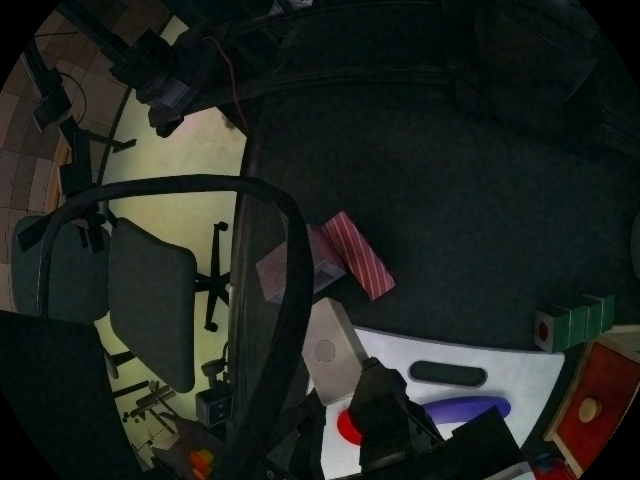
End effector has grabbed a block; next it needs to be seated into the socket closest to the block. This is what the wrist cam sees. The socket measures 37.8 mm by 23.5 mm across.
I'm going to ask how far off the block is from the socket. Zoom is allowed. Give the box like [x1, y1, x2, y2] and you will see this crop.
[210, 250, 410, 450]
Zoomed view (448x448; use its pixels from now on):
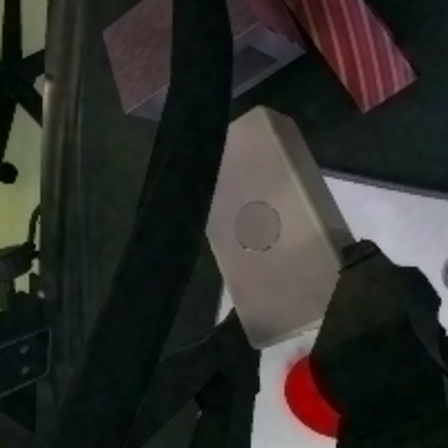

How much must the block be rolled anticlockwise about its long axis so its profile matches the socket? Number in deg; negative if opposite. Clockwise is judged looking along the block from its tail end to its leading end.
+1.2

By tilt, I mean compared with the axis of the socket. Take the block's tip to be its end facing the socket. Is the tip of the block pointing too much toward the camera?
No

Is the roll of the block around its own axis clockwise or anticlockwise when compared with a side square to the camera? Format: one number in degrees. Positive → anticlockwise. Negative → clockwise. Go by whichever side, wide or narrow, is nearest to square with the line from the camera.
+25.3

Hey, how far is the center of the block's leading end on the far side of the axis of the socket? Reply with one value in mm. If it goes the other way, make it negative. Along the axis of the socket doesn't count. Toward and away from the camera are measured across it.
+2.6

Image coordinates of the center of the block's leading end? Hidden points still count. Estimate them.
(235, 135)

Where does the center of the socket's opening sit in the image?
(221, 80)

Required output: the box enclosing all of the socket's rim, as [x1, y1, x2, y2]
[162, 43, 279, 111]

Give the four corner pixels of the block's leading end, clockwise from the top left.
(177, 154), (260, 101), (291, 115), (214, 163)

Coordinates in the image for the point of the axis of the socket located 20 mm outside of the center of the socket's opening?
(241, 129)

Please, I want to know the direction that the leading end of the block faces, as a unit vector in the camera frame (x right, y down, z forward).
[-0.35, -0.70, 0.62]

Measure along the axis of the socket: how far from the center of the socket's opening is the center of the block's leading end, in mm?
20.3 mm

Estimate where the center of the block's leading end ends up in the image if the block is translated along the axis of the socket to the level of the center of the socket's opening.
(215, 85)
